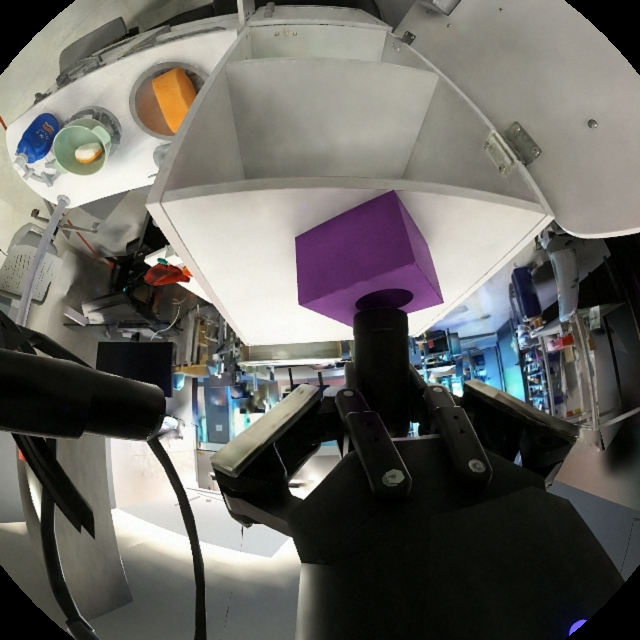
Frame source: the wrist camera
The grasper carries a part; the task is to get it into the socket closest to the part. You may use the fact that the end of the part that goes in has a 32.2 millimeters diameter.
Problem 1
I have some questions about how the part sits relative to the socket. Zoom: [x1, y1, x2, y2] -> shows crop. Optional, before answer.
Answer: [290, 240, 490, 440]
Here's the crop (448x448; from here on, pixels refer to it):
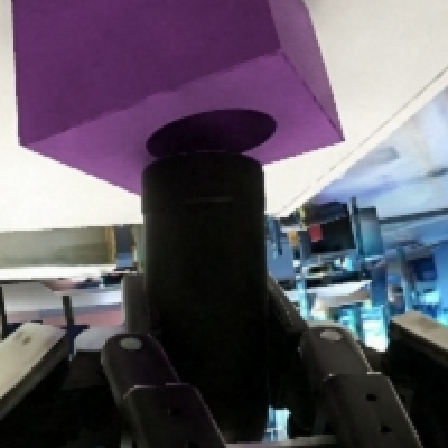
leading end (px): (202, 166)
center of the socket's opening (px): (211, 138)
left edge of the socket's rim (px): (146, 149)
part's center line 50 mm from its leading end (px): (206, 361)
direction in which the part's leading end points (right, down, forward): [0.01, -0.97, 0.25]
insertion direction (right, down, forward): [-0.08, -0.94, 0.33]
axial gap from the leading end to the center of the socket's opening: 3 mm
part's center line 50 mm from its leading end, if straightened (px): (229, 360)
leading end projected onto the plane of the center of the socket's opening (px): (200, 154)
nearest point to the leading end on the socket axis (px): (213, 150)
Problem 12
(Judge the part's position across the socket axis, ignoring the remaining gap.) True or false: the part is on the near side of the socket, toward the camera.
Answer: False
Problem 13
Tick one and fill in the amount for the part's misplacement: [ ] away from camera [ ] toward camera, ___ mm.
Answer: Away from camera, 10 mm
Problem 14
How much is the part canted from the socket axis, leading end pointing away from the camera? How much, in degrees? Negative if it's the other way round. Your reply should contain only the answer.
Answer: -4
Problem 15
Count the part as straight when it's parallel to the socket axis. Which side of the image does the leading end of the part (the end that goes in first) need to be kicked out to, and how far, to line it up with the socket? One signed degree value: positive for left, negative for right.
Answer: 6°
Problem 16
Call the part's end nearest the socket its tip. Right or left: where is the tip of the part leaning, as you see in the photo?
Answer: right
